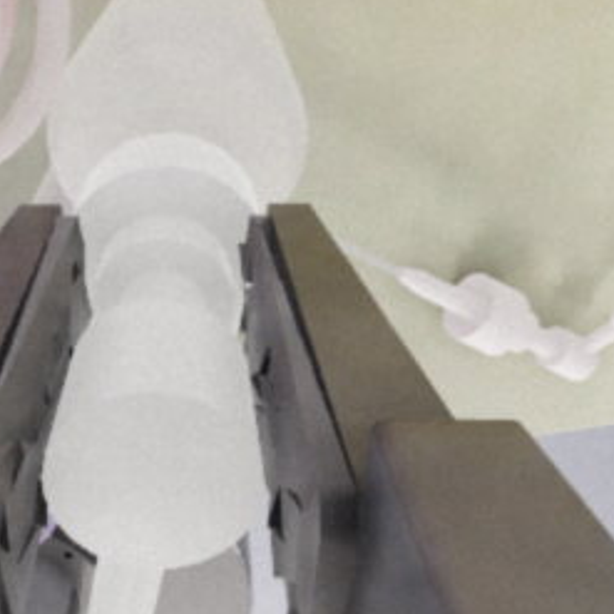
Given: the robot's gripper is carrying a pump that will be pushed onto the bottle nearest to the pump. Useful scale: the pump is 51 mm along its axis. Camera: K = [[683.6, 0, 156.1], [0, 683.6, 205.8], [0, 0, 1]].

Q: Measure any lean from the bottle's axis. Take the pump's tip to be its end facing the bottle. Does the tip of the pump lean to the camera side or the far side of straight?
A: It leans to the far side, by 4°.
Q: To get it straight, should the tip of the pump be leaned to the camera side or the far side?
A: Lean it 4° to the camera side.
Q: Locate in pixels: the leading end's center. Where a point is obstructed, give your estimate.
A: x=168, y=219
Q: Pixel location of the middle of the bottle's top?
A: x=172, y=171
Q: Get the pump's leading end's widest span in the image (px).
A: 180 px
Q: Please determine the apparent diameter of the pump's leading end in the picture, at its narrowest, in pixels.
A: 165 px
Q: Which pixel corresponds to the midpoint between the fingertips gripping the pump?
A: x=164, y=275
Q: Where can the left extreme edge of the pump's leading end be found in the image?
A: x=78, y=210
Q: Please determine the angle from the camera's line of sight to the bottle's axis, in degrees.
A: 24°
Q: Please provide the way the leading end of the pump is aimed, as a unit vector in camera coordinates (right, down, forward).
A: [0.05, -0.38, 0.92]
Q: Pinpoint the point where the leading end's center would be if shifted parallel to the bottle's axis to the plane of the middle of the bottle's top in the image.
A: x=173, y=173
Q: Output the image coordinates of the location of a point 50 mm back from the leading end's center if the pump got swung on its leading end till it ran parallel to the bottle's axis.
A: x=135, y=535
